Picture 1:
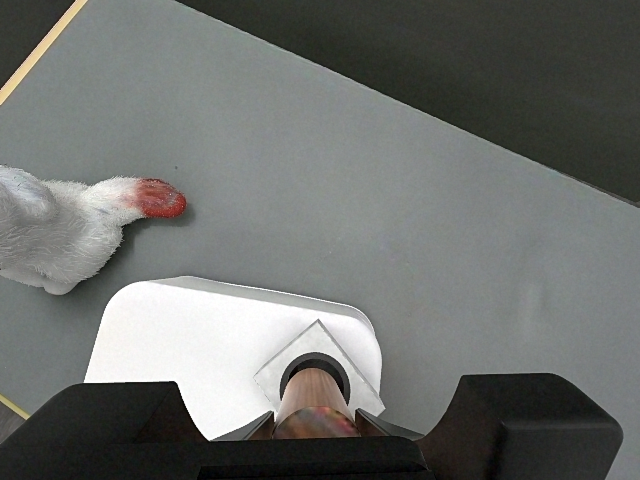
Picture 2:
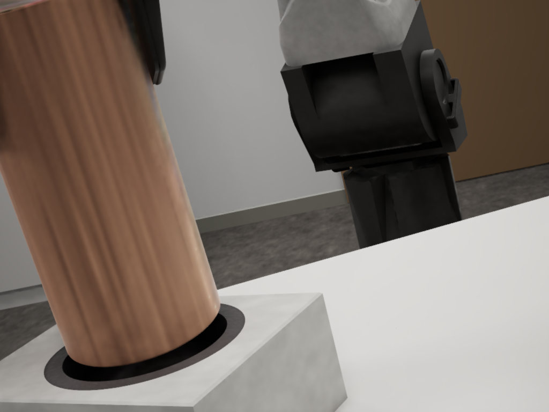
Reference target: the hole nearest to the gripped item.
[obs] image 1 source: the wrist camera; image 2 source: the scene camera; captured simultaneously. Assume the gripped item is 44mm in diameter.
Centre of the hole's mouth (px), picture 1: [314, 389]
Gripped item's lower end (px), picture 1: [312, 399]
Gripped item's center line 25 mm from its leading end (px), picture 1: [312, 410]
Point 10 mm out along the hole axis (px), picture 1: [314, 394]
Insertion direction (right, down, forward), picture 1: [0.02, 0.19, 0.98]
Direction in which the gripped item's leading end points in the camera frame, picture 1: [-0.05, 0.29, 0.95]
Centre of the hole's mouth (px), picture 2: [144, 343]
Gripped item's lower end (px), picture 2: [143, 324]
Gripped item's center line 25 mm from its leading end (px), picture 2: [116, 243]
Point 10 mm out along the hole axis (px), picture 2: [135, 309]
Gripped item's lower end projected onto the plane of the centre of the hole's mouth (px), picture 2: [147, 335]
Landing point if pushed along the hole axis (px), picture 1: [312, 397]

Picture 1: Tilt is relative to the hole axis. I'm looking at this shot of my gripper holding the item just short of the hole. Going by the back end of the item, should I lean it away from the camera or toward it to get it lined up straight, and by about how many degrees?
Away from the camera, 6.4°

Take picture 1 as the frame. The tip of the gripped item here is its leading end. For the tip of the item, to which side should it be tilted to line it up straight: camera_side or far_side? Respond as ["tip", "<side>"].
["tip", "camera_side"]

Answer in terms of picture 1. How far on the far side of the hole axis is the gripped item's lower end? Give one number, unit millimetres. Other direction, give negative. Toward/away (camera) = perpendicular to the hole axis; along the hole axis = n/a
+5.7

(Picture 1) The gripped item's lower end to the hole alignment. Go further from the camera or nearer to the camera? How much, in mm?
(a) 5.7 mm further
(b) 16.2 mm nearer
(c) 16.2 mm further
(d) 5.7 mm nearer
d

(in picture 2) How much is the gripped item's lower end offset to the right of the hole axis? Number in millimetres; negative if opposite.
+1.1

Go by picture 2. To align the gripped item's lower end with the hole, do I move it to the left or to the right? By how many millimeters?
1.1 mm left
